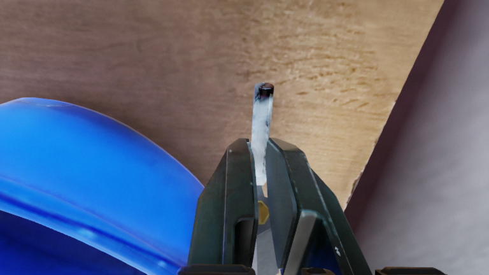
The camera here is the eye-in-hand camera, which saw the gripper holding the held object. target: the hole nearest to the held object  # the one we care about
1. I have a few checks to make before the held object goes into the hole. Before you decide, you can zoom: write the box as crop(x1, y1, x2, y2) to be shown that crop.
crop(150, 100, 320, 270)
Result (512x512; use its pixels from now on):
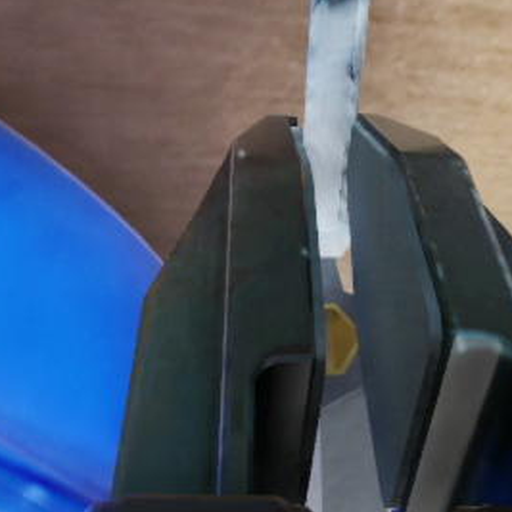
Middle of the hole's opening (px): (314, 338)
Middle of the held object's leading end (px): (321, 236)
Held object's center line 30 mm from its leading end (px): (334, 71)
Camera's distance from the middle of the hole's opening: 13.6 cm
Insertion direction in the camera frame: [0.04, 0.86, 0.51]
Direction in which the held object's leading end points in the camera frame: [-0.04, 0.85, 0.53]
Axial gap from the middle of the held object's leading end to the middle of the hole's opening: 22 mm
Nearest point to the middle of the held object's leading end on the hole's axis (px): (310, 238)
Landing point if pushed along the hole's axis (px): (323, 336)
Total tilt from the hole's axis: 5 deg
